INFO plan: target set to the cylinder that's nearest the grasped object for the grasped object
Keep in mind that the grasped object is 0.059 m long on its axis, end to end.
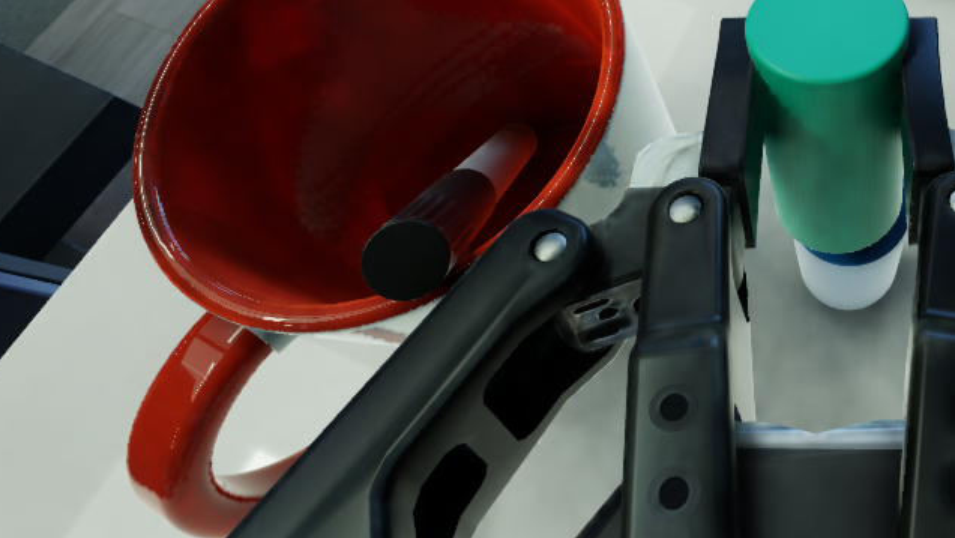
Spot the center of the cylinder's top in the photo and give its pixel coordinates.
(849, 201)
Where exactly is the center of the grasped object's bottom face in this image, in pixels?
(838, 196)
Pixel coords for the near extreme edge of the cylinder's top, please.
(850, 266)
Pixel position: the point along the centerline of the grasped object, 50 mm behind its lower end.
(828, 52)
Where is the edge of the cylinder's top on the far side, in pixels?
(848, 142)
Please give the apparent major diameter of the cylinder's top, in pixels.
126 px
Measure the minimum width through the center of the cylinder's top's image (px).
121 px
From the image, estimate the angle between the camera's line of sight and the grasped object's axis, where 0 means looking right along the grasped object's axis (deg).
32°
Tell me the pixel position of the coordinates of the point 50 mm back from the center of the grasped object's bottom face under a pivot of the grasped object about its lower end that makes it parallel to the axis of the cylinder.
(835, 112)
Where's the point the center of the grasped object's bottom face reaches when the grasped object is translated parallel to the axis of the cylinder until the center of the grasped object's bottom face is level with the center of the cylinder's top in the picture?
(838, 201)
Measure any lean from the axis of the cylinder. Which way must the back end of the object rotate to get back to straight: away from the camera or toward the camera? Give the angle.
Toward the camera, 15°
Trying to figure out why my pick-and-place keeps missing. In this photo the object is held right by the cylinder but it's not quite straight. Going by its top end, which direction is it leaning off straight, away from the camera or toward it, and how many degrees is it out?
Away from the camera, 15°
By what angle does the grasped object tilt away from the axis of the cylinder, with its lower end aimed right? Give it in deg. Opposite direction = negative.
1
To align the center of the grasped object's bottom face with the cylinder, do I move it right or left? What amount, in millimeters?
Right, 3 mm
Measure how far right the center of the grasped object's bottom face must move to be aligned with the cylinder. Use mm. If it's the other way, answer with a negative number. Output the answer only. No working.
3
